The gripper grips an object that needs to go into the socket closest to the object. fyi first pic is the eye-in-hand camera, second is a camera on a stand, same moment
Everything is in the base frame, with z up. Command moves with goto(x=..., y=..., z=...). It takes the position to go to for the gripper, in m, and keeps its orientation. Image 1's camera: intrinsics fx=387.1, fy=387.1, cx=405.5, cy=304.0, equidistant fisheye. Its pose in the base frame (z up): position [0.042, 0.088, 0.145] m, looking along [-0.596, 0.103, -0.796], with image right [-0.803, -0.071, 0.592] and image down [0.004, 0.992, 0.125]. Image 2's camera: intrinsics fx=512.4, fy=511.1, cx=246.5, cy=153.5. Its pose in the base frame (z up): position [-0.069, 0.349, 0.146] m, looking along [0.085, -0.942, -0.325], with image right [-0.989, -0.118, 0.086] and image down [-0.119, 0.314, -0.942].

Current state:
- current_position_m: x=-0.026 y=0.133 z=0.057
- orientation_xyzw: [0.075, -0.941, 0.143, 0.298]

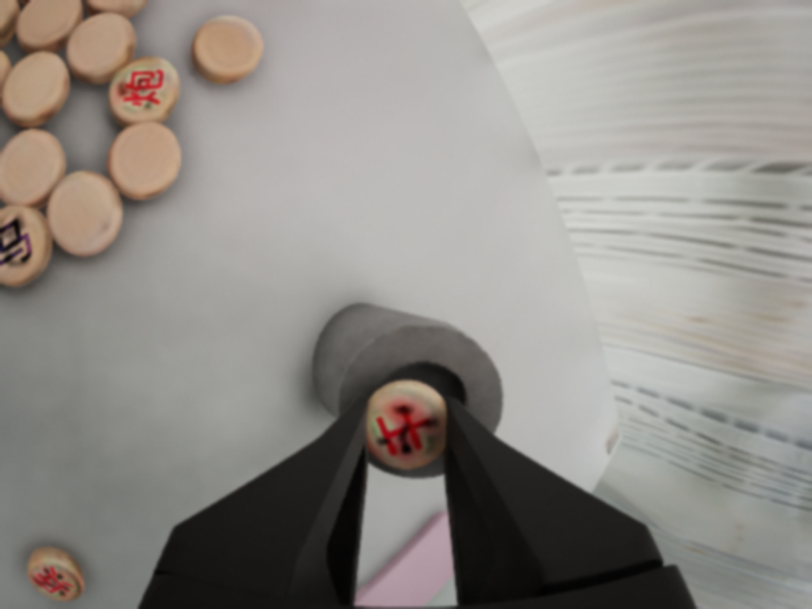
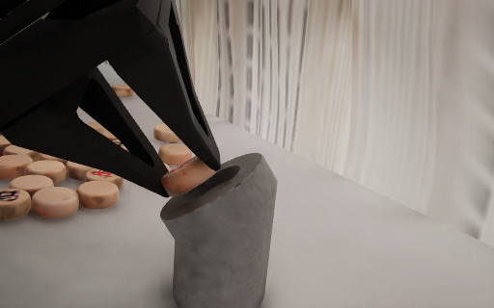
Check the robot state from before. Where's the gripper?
x=-0.026 y=0.133 z=0.057
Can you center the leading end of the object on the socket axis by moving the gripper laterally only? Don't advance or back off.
goto(x=-0.030, y=0.130, z=0.060)
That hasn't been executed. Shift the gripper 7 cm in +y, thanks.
goto(x=-0.026, y=0.203, z=0.057)
